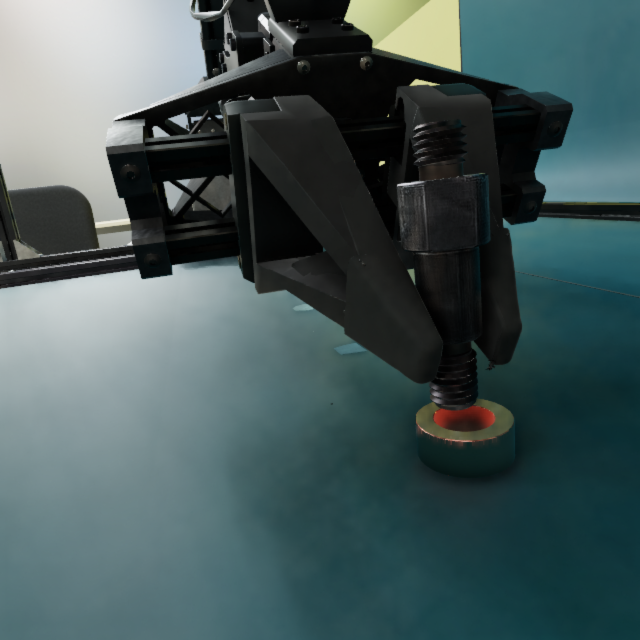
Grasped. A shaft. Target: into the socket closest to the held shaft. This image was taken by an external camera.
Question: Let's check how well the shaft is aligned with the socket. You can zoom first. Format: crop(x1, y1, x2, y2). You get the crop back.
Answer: crop(340, 210, 640, 510)
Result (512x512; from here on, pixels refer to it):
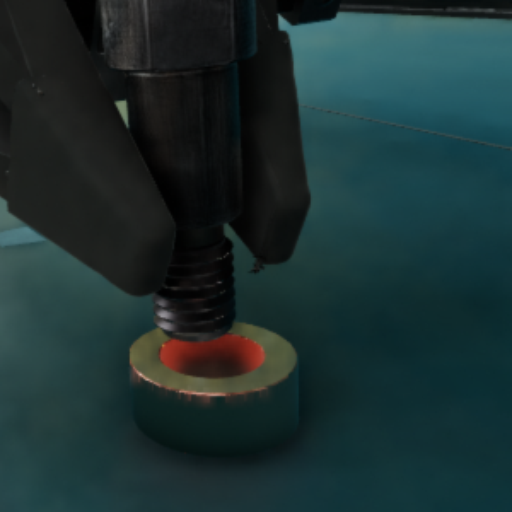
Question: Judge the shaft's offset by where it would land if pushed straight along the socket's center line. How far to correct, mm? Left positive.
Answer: -2.4 mm
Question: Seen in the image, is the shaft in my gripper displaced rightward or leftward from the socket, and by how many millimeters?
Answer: Leftward, 2.4 mm
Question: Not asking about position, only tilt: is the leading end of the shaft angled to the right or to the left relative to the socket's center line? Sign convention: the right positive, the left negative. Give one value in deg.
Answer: 1
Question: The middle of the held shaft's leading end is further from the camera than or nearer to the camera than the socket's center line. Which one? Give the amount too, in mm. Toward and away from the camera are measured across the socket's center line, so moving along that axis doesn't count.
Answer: nearer, 3.4 mm
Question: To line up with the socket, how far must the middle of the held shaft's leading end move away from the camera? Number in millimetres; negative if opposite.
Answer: 3.4
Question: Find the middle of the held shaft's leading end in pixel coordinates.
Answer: (193, 327)
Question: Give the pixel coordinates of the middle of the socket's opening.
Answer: (210, 353)
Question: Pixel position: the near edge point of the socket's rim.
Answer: (212, 378)
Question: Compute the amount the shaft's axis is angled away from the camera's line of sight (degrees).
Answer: 65°
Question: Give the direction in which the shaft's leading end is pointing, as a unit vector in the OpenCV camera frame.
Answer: [0.12, 0.96, 0.26]
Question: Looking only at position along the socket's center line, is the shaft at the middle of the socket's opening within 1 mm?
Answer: no
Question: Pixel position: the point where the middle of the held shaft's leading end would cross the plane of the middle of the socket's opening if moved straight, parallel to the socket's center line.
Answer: (194, 363)
